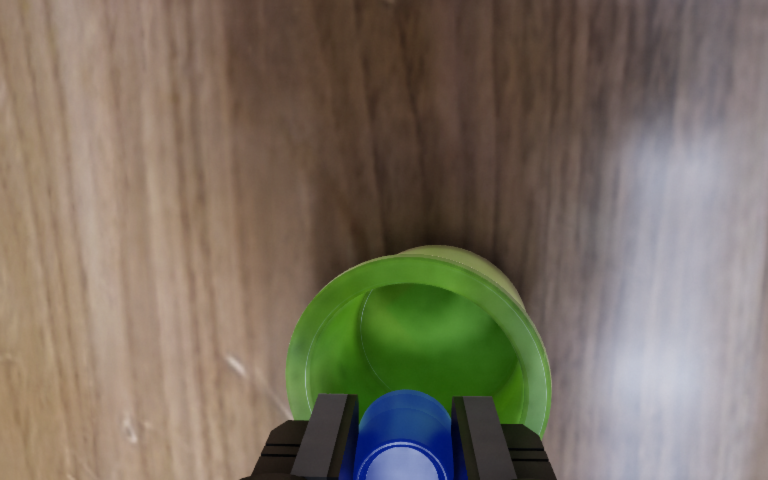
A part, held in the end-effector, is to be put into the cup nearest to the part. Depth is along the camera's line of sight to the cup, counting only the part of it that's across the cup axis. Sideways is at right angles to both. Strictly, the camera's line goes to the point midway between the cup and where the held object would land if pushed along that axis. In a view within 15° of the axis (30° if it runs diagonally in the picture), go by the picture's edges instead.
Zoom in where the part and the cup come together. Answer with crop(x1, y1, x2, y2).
crop(120, 40, 560, 480)
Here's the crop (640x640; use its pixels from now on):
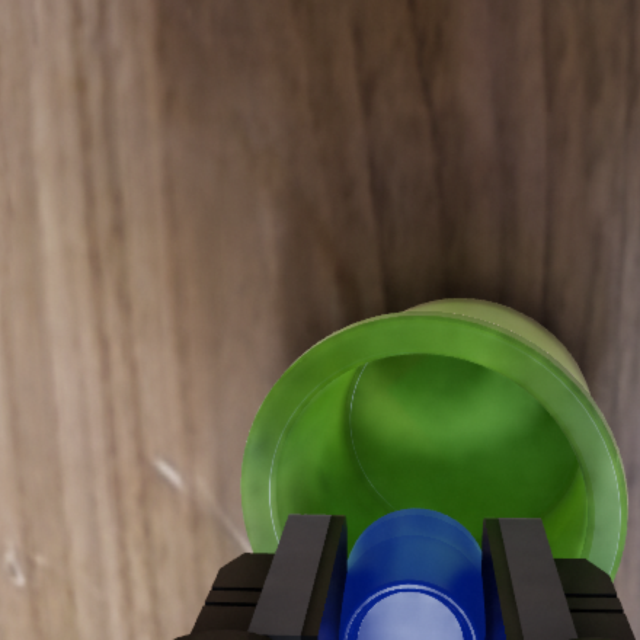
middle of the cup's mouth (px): (427, 507)
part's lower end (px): (416, 576)
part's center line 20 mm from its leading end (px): (412, 627)
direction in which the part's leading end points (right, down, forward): [0.05, -0.07, 1.00]
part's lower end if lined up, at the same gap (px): (423, 515)
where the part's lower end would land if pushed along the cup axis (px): (420, 568)
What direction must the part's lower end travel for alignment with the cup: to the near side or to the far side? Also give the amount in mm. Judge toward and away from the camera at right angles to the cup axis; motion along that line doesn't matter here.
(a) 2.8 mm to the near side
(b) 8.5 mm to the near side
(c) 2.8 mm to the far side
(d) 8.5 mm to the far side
b
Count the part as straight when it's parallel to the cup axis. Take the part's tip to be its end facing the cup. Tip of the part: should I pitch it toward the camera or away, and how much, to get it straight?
Toward, 12°
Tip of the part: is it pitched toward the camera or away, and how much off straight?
Away, 12°
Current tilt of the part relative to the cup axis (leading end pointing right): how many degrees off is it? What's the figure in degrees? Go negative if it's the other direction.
-5
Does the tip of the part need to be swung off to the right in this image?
Yes.
